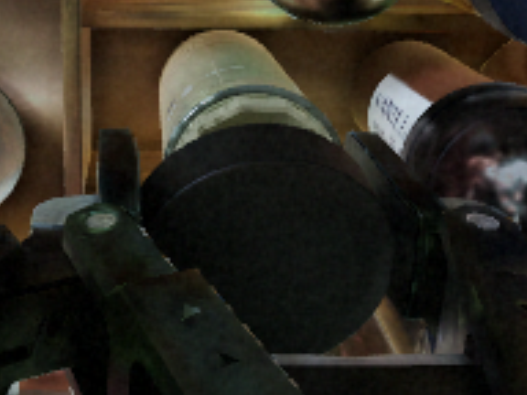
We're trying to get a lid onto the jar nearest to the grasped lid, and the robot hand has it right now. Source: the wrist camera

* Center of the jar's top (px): (259, 189)
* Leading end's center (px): (250, 231)
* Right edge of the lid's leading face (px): (372, 192)
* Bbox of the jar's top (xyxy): [172, 104, 347, 271]
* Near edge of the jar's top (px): (230, 108)
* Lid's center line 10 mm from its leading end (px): (261, 266)
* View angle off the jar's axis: 23 deg
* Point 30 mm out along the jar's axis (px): (281, 243)
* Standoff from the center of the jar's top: 37.9 mm
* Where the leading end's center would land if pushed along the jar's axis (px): (229, 164)
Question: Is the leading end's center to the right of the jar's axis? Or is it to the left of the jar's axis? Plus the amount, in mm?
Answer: Left, 4.9 mm
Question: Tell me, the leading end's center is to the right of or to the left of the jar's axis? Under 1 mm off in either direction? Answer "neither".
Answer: Left
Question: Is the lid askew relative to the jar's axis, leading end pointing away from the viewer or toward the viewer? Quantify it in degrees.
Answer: Toward, 15 deg
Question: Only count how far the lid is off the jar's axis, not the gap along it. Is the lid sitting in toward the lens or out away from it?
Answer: in
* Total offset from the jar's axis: 9.9 mm
